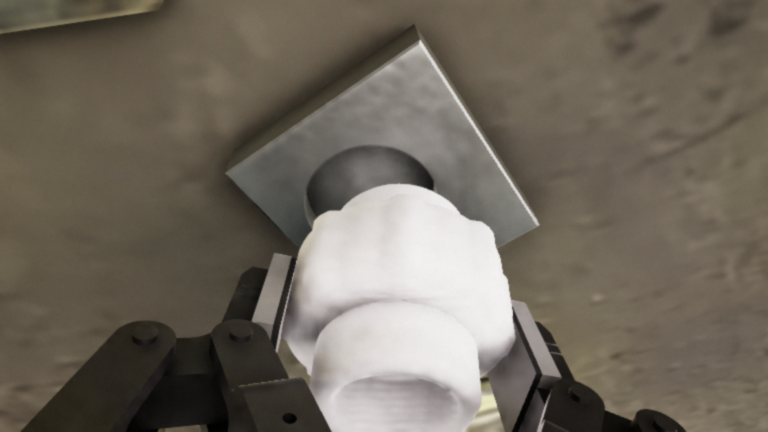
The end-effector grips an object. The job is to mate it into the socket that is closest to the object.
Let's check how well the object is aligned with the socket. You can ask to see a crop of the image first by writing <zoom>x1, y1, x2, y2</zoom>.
<zoom>190, 30, 570, 410</zoom>
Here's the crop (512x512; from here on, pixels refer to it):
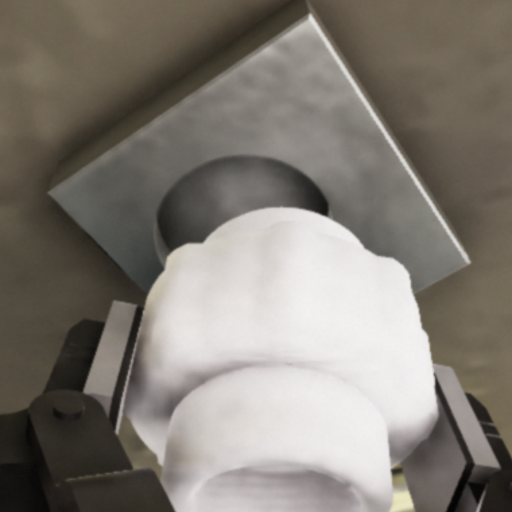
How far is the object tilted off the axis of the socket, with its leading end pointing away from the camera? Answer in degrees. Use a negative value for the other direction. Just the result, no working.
-8
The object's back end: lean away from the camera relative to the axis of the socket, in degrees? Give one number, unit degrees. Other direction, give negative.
8
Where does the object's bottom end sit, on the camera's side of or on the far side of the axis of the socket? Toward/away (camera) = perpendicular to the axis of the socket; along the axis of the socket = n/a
Far side
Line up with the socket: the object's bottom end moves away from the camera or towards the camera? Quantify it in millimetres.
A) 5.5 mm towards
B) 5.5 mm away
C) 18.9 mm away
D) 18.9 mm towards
A
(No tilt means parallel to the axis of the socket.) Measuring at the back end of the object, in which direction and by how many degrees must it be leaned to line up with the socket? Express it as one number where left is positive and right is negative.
-6°
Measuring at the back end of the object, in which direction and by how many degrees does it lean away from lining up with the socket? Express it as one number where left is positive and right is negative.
+6°
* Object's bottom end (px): x=282, y=269
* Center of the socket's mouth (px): x=244, y=235
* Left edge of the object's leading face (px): x=199, y=271
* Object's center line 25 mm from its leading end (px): x=280, y=347
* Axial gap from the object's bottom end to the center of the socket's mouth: 8.3 mm
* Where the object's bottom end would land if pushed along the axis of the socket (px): x=280, y=251
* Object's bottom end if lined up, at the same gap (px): x=245, y=254
